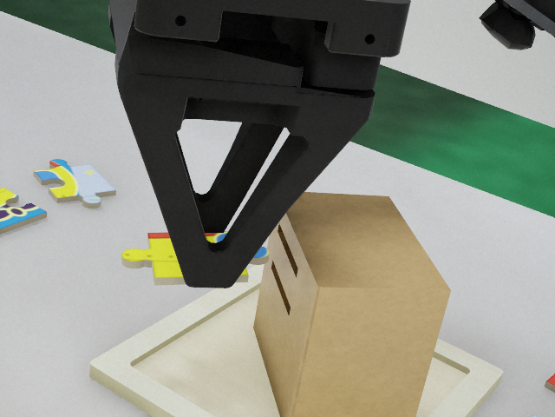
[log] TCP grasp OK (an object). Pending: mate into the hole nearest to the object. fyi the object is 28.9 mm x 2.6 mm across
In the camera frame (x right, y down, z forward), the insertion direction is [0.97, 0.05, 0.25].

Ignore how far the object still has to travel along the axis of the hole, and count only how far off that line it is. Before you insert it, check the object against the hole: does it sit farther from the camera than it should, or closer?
Farther
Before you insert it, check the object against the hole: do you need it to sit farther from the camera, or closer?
Closer
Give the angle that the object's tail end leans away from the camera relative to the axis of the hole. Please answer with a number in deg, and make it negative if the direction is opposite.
2
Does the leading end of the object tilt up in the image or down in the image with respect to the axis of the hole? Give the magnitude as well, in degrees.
4 deg up
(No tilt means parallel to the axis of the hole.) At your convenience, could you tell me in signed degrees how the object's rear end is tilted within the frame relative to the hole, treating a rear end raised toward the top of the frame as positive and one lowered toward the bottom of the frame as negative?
-4°
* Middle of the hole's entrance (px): (287,249)
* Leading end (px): (269,254)
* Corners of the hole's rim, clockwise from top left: (279,222), (298,268), (296,278), (277,231)
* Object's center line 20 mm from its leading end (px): (208,256)
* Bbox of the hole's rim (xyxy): [277, 222, 298, 278]
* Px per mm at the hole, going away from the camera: 0.8
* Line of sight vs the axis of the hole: 75 deg
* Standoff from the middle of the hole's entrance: 6 mm
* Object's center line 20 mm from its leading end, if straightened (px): (208,252)
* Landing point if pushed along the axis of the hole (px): (285,255)
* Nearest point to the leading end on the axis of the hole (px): (270,248)
